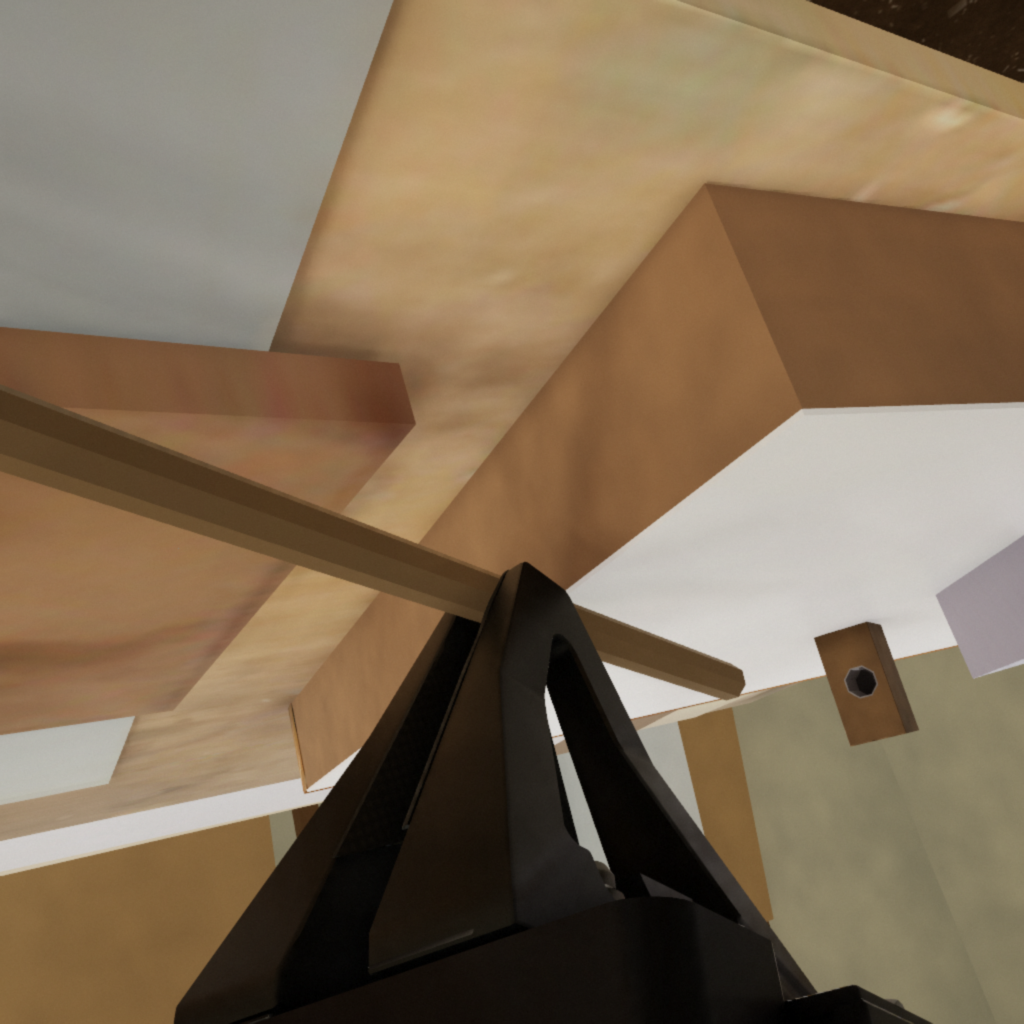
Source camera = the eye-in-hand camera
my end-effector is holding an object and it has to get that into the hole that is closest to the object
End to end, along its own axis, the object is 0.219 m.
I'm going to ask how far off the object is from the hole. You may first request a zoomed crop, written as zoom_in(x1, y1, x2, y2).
zoom_in(600, 570, 880, 850)
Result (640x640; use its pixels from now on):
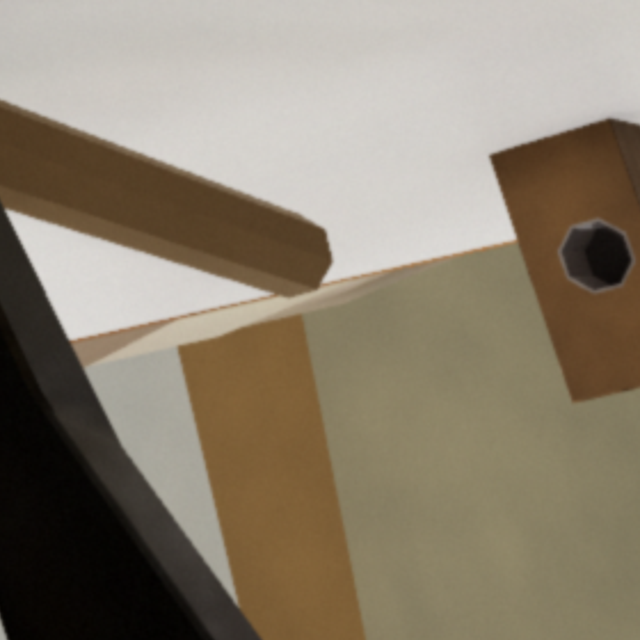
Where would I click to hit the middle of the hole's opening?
(596, 255)
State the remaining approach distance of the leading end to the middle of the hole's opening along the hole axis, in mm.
Can't tell exactly when looking along the axis: about 117 to 153 mm. A side view would settle it.
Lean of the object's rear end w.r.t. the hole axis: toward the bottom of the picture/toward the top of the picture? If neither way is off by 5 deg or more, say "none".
Up
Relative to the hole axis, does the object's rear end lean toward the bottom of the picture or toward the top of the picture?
Up
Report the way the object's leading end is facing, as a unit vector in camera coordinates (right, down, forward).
[0.63, 0.30, 0.72]
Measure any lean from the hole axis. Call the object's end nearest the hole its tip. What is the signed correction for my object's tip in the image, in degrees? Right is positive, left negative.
-6.2°
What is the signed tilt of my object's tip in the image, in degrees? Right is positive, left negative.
6.2°
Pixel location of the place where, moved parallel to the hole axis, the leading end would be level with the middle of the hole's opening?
(575, 253)
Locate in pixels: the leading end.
(294, 256)
